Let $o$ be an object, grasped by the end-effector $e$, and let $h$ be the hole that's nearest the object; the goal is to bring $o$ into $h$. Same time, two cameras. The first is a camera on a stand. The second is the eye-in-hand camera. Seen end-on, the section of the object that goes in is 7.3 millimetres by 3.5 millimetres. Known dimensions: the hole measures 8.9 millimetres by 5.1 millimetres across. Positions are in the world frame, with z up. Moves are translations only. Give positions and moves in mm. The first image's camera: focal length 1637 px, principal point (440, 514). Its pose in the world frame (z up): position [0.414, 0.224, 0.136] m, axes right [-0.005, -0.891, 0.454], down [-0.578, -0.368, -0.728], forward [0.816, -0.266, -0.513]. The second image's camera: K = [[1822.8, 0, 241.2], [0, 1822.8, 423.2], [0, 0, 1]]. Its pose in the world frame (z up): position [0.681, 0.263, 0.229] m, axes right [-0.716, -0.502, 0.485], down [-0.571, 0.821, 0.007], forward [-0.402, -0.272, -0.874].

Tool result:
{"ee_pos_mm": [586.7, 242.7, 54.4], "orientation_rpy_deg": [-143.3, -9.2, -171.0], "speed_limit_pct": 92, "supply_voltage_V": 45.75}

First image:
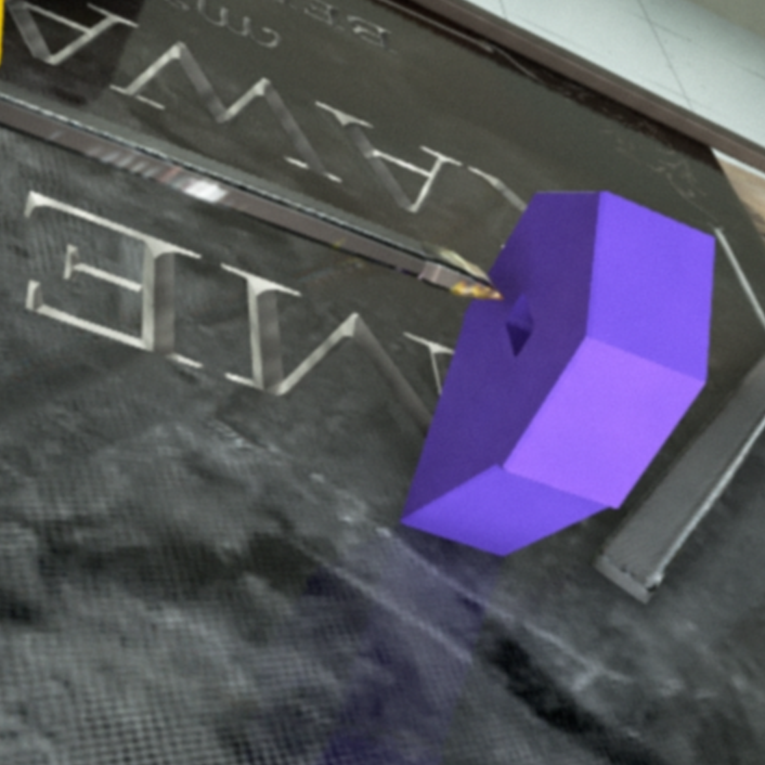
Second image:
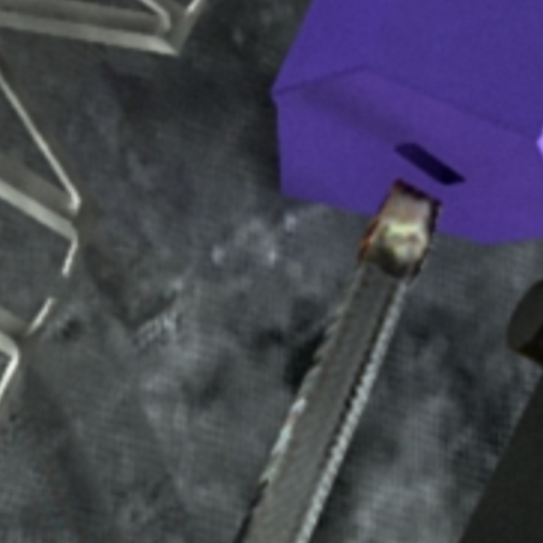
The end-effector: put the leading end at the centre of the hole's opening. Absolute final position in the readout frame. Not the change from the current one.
[586.2, 237.9, 51.6]

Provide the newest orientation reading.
[-143.3, -9.2, -171.0]
